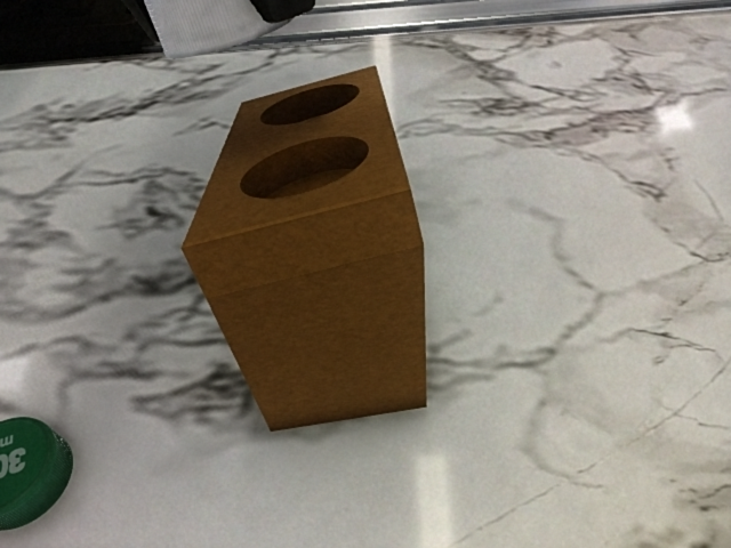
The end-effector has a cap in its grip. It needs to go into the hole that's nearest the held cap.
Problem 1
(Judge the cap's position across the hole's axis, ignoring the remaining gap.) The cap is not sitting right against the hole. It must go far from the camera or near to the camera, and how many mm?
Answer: Near to the camera, by 12.1 mm.

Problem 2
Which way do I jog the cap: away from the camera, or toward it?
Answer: toward

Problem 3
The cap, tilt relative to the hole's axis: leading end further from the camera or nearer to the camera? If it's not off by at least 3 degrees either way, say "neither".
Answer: neither
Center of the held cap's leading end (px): (230, 35)
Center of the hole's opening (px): (303, 165)
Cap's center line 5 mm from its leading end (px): (222, 13)
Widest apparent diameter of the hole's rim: 134 px
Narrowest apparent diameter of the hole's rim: 48 px
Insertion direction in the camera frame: [0.25, 0.81, 0.53]
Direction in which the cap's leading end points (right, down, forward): [0.24, 0.81, 0.53]
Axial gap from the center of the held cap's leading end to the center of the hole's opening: 30.4 mm
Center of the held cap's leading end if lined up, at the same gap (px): (260, 35)
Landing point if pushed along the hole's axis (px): (274, 157)
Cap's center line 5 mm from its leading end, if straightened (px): (222, 13)
